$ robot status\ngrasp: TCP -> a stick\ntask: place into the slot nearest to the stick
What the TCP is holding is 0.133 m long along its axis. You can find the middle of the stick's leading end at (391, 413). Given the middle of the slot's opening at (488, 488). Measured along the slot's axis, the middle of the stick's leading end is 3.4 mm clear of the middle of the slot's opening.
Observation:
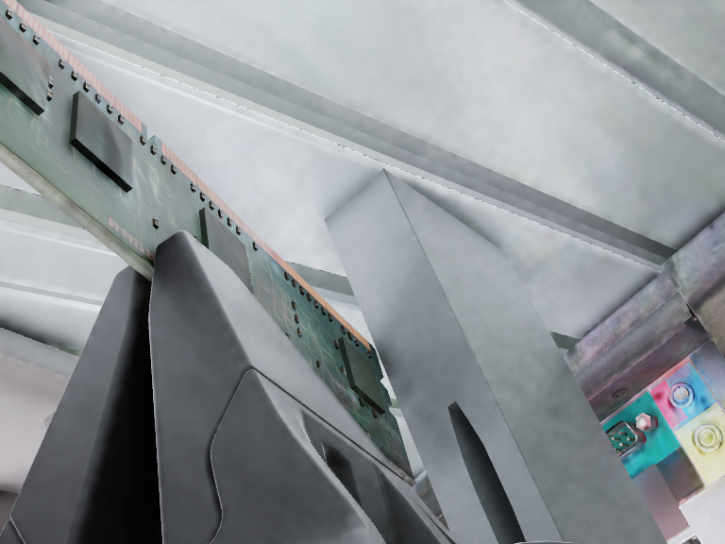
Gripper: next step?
Tilt the stick's tail end 15° toward the bottom of the picture, pivoting on its leading end. Move the stick 6.8 mm toward the bottom of the picture and 20.6 mm to the near side. Then slide it straight in.

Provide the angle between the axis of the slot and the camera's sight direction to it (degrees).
31°

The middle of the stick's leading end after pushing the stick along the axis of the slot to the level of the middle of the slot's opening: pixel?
(402, 417)
